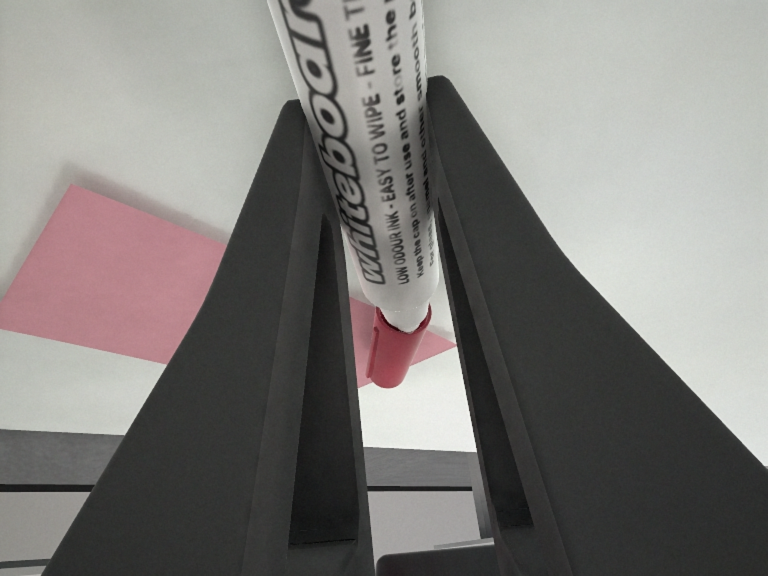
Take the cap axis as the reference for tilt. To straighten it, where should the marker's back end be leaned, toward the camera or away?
It should be leaned away from the camera.
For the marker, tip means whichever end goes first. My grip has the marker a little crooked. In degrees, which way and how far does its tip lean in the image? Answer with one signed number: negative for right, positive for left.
-13.0°
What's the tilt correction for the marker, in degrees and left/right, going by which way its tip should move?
13.0° left
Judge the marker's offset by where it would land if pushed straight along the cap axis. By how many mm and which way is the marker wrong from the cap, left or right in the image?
3 mm right
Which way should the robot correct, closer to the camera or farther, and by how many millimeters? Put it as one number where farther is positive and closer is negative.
+9 mm
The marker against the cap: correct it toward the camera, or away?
away
